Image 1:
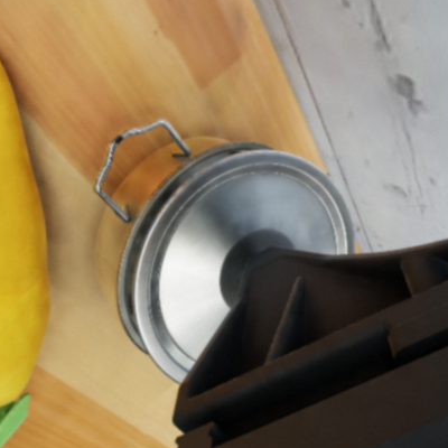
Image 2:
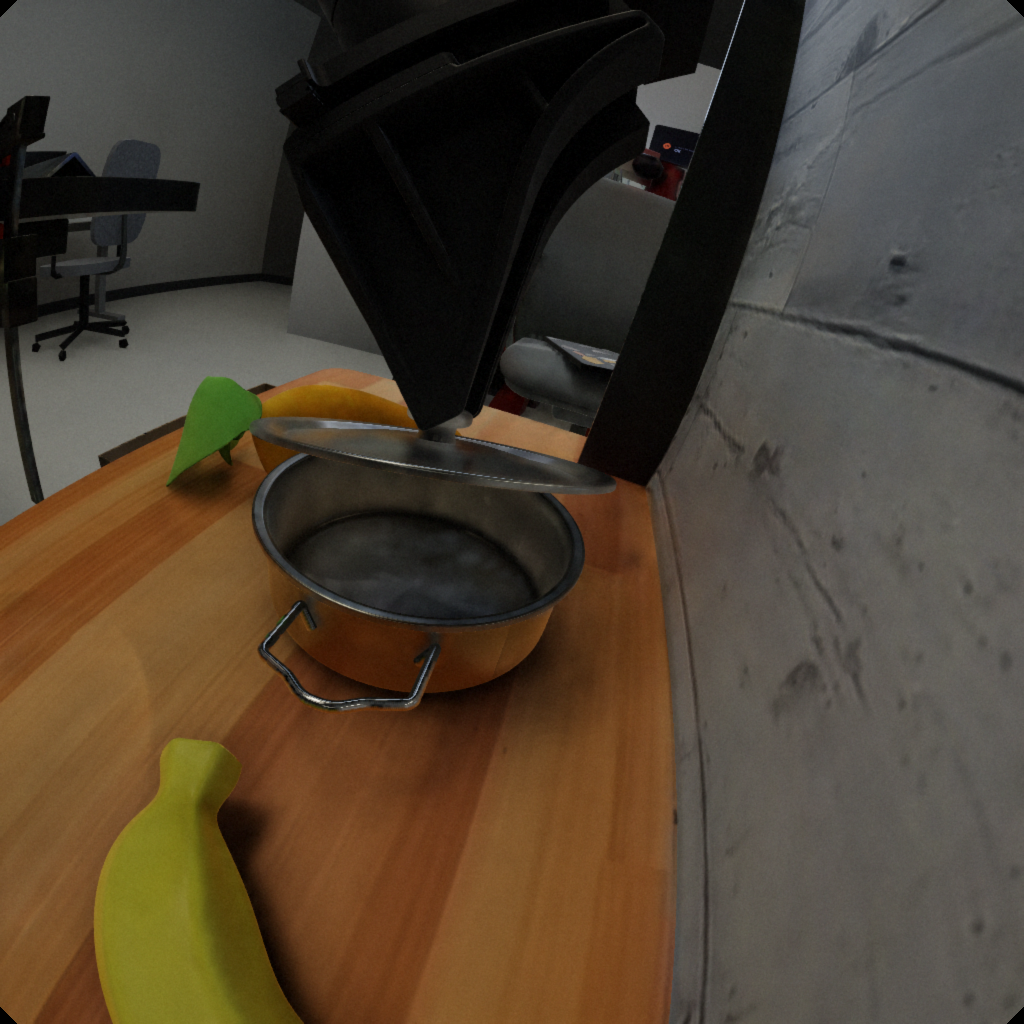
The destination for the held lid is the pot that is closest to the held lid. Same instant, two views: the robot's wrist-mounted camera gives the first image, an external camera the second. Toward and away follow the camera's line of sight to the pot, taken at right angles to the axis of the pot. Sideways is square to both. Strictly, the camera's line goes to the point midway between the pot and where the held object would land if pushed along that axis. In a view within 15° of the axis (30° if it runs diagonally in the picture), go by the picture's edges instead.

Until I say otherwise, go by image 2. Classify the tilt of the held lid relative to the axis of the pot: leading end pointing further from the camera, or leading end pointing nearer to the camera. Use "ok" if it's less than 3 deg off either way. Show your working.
If it were straight, the held lid would be seen about 66° from end-on
It's seen about 84° from end-on
Its back end leans 84 - 66 = 18° further from the camera, so its leading end points nearer to the camera
Answer: nearer

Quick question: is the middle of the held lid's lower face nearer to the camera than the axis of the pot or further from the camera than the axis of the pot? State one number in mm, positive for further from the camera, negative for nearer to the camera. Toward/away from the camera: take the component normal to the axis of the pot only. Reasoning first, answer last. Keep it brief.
Image 2: leading end at (433, 454), pot at (422, 506)
Image 1: leading end at (257, 270), pot at (227, 252)
Let g be the gap along the axis, d the offset away from image 2's camera, and s the offset to the right in image 2
s ≈ 0.2 mm
In image 2 it looks 14.5 mm out along the axis: 0.87 g + 0.5 d = 14.5
In image 1 it looks 14.0 mm out along the axis: 0.73 g - 0.68 d - 0.01 s = 14.0
Solving: g = 17.6 mm, d = -1.7 mm
Answer: -1.7
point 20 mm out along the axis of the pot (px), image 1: (258, 271)
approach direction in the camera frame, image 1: [-0.72, -0.22, 0.66]
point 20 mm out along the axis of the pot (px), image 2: (434, 444)
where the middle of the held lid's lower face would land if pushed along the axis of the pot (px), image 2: (423, 509)
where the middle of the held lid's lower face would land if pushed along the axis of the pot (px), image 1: (230, 253)

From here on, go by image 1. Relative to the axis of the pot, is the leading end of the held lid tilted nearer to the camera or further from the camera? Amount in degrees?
further, 18 deg

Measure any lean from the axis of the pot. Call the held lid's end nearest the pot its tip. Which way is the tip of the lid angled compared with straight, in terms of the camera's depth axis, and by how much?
Away from the camera, 18°
